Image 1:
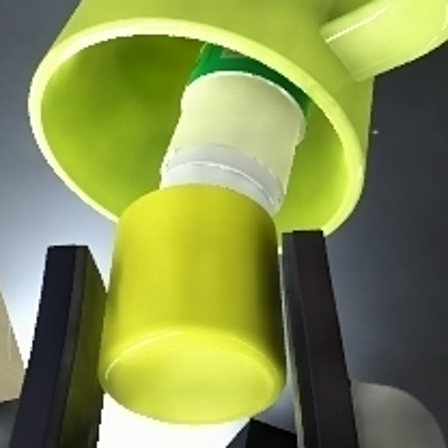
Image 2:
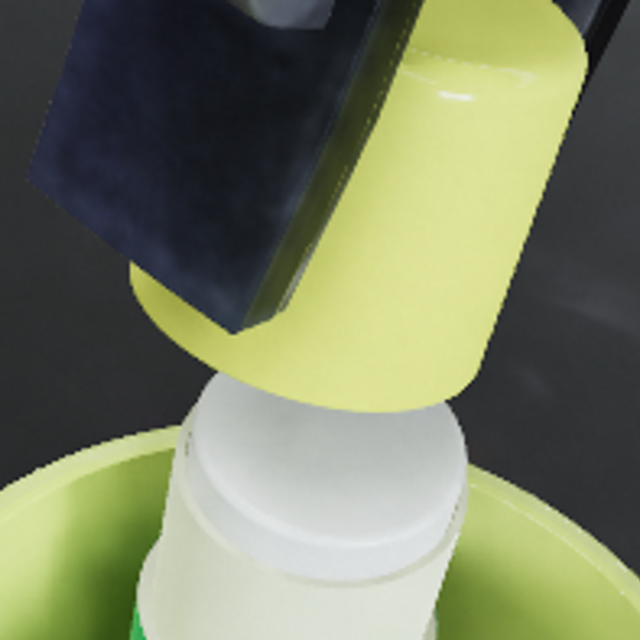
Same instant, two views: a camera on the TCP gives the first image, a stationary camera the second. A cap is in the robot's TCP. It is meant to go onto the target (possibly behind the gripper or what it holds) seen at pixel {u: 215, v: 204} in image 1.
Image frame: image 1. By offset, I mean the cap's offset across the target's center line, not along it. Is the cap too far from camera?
No

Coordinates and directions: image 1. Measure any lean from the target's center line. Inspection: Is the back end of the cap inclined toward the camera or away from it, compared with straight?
The back end is inclined 7° toward the camera.

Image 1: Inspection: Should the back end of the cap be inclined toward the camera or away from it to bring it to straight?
The back end should be inclined 7° away from the camera.

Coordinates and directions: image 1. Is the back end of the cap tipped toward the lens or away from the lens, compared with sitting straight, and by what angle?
Toward the lens, 7°

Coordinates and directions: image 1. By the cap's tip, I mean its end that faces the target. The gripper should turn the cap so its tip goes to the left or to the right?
So the tip goes to the right.

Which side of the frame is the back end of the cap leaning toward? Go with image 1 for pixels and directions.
Right

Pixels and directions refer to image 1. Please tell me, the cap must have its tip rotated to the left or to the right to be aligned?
To the right.

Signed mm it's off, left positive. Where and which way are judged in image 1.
1.7 mm

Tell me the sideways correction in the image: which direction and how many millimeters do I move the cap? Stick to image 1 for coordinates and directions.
Right, 1.7 mm
